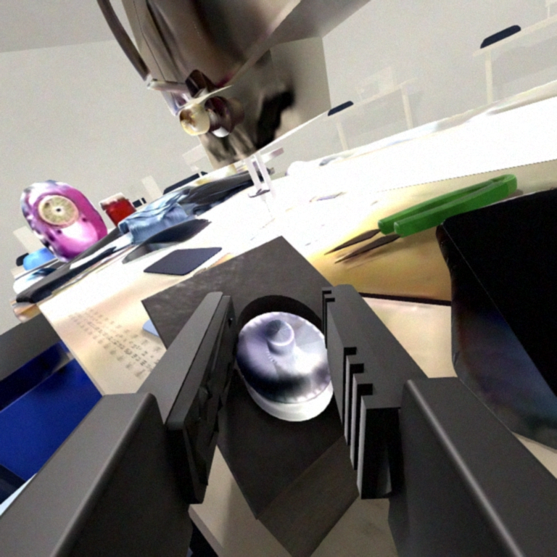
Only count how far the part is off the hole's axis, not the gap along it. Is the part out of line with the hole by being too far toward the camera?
Yes
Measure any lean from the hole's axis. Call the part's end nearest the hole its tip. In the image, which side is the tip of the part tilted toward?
Right
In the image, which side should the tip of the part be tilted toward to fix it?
Left
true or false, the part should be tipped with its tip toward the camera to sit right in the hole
false
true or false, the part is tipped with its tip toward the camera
true
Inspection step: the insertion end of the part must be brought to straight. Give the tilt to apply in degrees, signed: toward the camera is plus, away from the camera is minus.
-5.3°
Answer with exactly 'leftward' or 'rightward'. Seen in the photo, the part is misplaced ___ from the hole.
rightward
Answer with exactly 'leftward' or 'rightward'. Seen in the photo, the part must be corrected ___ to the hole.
leftward
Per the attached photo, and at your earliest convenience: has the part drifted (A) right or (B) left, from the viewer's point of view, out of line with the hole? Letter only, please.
A
